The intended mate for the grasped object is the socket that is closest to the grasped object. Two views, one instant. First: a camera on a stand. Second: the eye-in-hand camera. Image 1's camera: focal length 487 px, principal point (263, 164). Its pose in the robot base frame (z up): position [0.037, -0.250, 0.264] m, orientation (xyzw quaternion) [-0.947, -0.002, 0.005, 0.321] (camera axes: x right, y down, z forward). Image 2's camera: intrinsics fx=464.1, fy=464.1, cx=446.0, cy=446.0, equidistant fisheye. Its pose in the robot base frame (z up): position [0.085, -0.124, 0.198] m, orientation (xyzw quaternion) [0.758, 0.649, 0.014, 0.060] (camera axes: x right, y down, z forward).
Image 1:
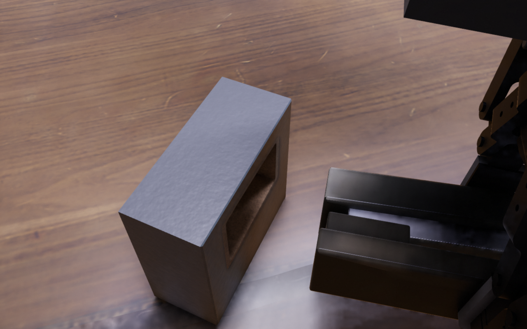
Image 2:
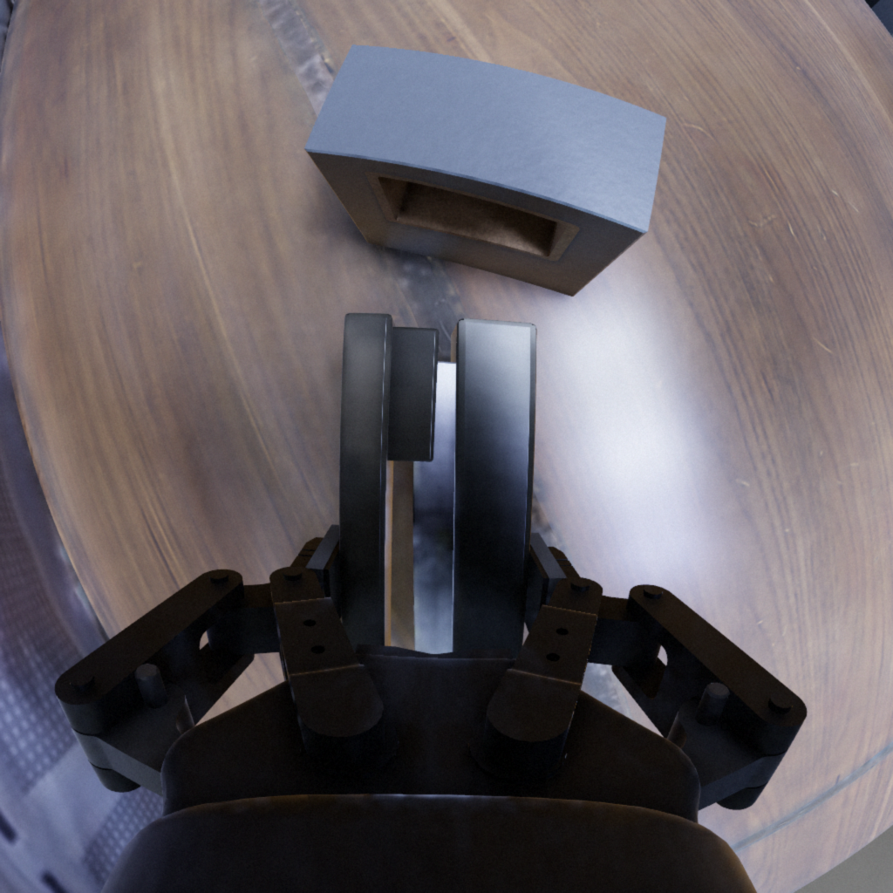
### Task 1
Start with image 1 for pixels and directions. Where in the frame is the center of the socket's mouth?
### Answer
(253, 200)

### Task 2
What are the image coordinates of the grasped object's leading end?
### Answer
(319, 225)

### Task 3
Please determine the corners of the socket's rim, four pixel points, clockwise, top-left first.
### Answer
(276, 138), (275, 181), (230, 262), (225, 223)

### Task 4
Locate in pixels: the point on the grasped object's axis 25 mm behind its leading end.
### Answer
(371, 234)

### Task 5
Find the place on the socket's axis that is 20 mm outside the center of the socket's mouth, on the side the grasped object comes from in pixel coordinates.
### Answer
(290, 214)

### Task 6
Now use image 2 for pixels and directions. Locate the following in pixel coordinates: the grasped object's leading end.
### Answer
(440, 324)

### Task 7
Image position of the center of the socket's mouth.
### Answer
(471, 219)

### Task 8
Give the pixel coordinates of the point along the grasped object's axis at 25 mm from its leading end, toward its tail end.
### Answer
(436, 406)

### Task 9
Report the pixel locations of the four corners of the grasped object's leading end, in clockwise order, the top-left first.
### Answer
(344, 311), (540, 321), (515, 336), (361, 328)

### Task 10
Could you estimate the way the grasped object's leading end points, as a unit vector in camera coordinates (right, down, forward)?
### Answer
[0.05, -0.99, -0.12]

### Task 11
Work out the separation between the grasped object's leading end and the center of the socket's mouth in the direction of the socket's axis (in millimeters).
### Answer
35.5

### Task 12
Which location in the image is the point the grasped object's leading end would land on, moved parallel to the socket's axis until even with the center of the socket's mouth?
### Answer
(471, 218)

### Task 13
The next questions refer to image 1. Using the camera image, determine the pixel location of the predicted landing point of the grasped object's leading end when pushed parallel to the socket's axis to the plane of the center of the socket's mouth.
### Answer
(253, 199)

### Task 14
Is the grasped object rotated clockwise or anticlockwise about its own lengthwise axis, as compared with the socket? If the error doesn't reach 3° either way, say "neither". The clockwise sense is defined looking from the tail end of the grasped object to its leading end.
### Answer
Clockwise

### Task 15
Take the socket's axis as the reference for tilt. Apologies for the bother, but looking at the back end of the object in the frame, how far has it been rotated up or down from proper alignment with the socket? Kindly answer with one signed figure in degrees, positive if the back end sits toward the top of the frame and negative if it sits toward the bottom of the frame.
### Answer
+11°

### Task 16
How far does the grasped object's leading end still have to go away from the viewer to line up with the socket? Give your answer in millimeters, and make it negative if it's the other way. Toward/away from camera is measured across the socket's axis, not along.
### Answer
0.4

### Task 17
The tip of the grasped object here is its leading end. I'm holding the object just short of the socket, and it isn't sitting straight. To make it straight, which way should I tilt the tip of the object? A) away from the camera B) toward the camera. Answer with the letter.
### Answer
A

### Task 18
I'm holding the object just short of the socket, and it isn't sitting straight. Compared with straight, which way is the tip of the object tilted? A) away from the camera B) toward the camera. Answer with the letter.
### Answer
B
